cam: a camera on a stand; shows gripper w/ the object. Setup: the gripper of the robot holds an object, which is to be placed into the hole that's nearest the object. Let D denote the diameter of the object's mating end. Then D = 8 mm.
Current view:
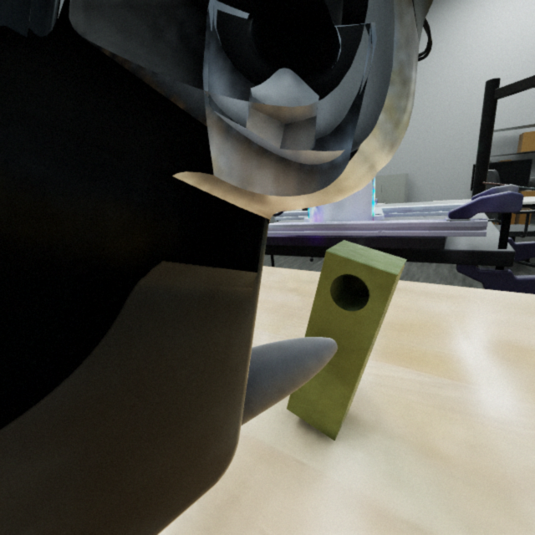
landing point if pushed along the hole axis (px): [354, 314]
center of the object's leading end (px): [330, 345]
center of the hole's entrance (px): [348, 293]
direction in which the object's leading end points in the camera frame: [0.53, 0.08, 0.84]
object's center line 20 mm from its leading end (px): [299, 360]

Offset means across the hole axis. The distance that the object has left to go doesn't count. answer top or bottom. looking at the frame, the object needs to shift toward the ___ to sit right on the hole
top

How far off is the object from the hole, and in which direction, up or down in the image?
7.3 mm down

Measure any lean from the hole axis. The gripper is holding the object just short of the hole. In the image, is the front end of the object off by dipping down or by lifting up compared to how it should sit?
down

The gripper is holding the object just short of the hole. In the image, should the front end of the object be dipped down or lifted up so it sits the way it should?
up
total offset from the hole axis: 7.7 mm
